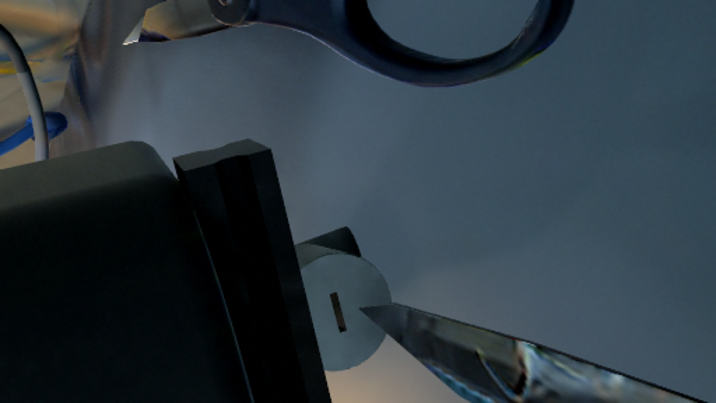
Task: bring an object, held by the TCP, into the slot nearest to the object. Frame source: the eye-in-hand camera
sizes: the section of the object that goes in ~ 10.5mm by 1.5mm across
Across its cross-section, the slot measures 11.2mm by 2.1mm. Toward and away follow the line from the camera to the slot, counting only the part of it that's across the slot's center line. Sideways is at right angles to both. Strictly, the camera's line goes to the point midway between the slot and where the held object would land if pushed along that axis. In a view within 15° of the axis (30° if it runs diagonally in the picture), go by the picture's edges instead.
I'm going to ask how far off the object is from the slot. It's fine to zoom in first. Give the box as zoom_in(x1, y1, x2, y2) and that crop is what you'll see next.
zoom_in(320, 240, 480, 400)
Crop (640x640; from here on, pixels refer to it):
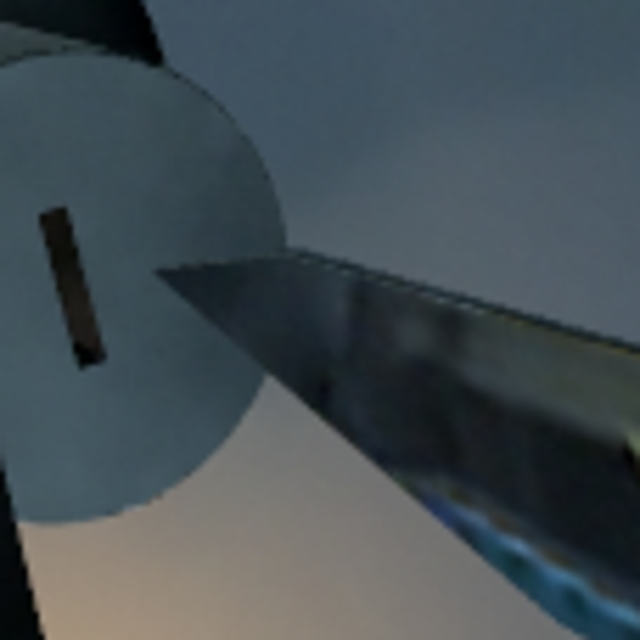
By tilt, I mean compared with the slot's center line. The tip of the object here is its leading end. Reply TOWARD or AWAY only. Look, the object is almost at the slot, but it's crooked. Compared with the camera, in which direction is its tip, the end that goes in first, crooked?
TOWARD
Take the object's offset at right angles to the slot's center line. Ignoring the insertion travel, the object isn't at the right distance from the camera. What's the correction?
Bring it closer to the camera.
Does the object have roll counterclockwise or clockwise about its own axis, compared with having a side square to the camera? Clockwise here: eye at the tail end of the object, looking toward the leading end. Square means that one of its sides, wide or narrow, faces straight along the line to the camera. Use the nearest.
counterclockwise
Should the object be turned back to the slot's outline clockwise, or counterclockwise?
counterclockwise
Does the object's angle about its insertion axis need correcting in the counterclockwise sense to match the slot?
Yes.
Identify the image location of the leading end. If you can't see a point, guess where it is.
x=159, y=268
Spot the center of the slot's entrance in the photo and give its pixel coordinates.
x=72, y=287
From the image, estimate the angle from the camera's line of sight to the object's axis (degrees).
33 degrees
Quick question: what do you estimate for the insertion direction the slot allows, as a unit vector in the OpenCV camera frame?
[-0.37, -0.03, 0.93]
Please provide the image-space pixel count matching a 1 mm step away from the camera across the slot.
13.7
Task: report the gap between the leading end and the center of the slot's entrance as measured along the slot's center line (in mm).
4.8 mm
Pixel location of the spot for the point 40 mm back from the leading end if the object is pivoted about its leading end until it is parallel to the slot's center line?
x=426, y=378
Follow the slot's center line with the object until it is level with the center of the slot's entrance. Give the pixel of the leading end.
x=132, y=257
